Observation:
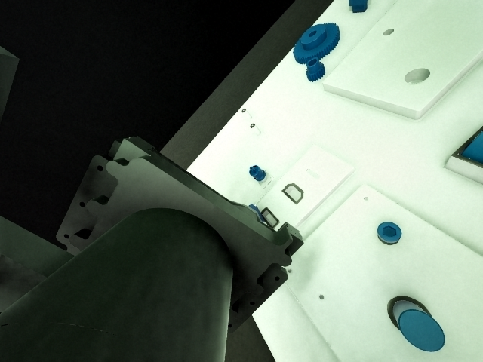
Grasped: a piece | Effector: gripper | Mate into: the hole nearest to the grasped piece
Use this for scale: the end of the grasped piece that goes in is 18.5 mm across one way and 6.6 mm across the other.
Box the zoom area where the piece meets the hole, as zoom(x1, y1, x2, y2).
zoom(220, 190, 320, 290)
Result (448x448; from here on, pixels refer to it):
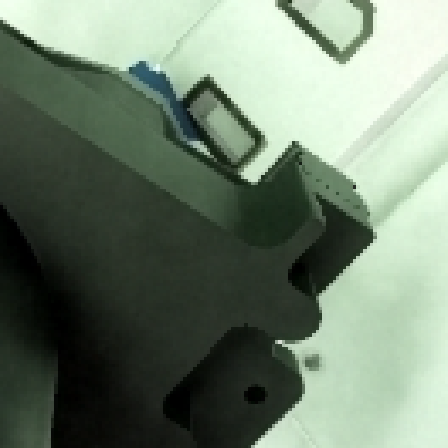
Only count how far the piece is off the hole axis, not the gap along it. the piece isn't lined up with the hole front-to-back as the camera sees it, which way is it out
back, away from the camera
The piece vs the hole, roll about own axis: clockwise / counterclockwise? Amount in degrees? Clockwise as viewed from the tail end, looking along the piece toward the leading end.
16° clockwise
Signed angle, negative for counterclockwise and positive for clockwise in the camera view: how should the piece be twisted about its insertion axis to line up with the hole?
-16°
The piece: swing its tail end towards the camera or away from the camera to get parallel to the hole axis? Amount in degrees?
5° away
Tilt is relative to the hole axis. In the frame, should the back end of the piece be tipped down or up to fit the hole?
up
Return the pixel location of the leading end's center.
[171, 112]
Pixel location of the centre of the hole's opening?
[219, 124]
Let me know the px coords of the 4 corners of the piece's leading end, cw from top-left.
[144, 86], [164, 71], [199, 140], [178, 154]
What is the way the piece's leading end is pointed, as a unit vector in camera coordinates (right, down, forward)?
[0.57, 0.17, 0.80]
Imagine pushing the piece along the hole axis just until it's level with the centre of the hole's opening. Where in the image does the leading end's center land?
[183, 118]
